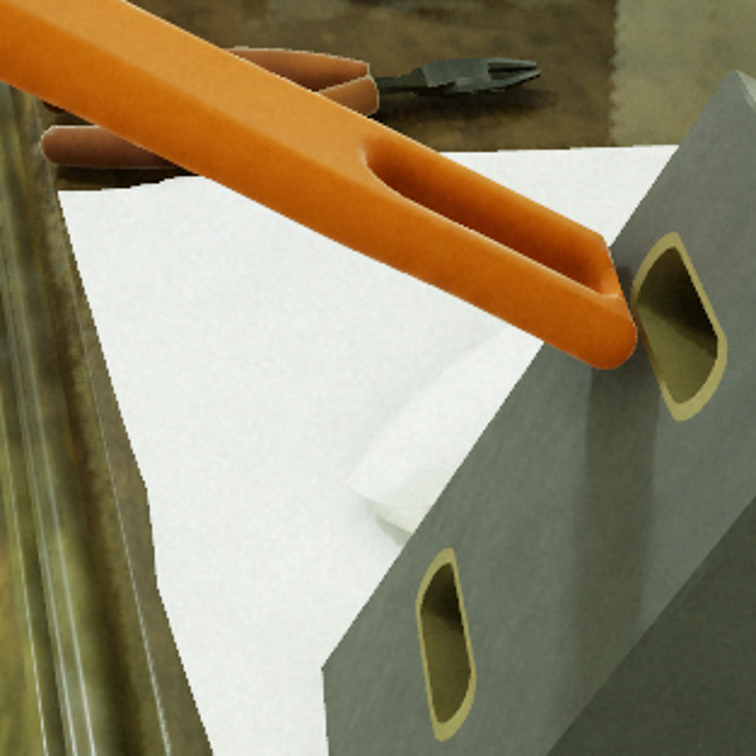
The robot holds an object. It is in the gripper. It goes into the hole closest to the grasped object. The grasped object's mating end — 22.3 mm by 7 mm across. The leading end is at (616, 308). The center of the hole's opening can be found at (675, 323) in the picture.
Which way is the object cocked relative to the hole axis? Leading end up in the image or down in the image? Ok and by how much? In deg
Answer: Down, 1°
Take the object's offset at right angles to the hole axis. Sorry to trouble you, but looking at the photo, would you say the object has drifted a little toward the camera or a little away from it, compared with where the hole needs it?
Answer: away
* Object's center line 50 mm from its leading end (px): (190, 109)
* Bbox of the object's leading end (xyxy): [588, 243, 647, 374]
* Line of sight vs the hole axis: 63°
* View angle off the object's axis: 65°
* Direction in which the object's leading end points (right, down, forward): [0.87, 0.36, 0.33]
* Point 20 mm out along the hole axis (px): (506, 246)
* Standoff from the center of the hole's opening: 1.6 mm
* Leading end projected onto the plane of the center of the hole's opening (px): (628, 314)
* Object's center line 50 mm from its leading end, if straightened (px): (187, 115)
